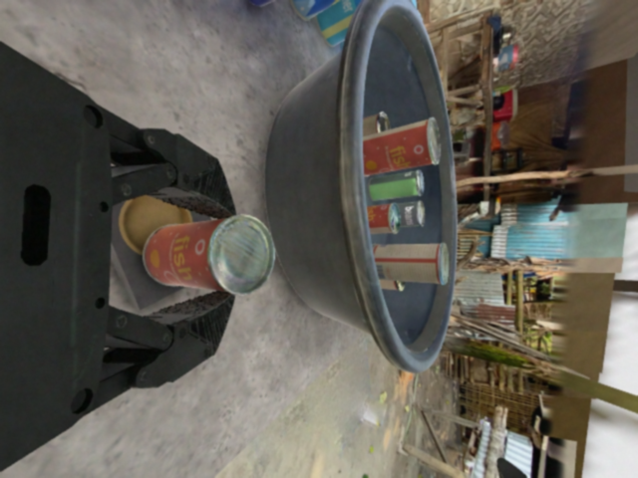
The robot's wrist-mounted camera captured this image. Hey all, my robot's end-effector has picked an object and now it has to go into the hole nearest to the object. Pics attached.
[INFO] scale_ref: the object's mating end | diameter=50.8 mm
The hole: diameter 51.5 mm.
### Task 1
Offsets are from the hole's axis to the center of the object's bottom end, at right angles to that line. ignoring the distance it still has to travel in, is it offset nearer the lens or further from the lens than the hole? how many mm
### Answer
further from the lens, 7.5 mm
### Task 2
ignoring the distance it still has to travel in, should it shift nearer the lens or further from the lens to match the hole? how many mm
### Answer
nearer the lens, 7.5 mm
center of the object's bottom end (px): (176, 254)
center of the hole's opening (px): (159, 223)
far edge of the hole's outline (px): (190, 223)
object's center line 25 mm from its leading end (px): (192, 254)
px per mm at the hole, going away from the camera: 1.3
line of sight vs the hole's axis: 25°
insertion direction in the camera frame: [-0.82, 0.03, 0.57]
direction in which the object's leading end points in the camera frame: [-0.81, 0.04, 0.58]
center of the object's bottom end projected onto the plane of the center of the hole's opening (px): (171, 254)
